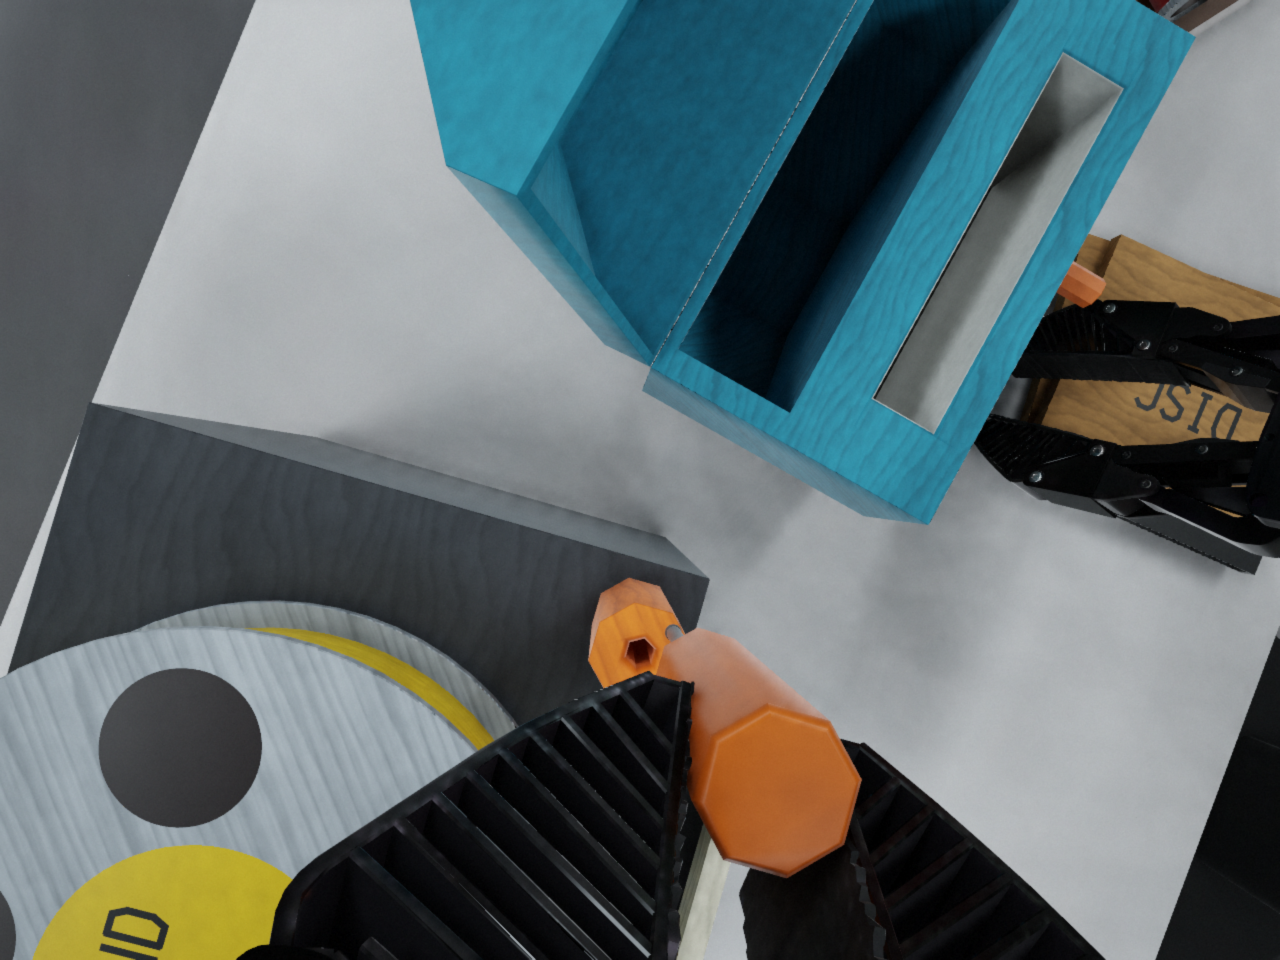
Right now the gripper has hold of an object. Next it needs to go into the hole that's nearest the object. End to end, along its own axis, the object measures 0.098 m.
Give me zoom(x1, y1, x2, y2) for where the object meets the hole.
zoom(570, 540, 750, 720)
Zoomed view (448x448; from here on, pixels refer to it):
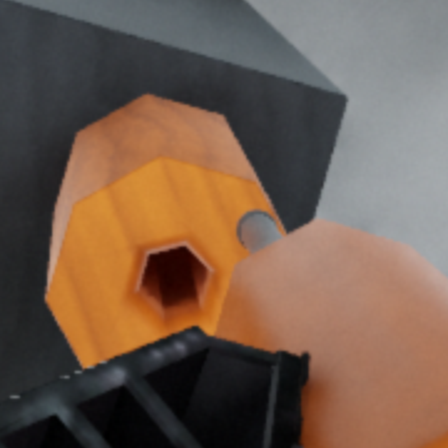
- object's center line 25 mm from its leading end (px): [287, 276]
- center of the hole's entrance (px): [175, 284]
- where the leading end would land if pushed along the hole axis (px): [246, 209]
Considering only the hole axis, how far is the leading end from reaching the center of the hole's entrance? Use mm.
Hard to tell from nearly end-on: probably 4 to 23 mm. A look from the side would help.
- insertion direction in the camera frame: [-0.04, 0.00, 1.00]
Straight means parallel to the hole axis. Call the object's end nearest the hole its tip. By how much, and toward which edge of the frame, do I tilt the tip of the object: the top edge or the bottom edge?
3° toward the top edge
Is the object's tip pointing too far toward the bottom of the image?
Yes
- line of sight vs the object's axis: 10 degrees
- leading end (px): [254, 227]
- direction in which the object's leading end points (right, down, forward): [-0.05, 0.06, 1.00]
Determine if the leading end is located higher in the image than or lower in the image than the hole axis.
higher
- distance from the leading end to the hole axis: 9.4 mm
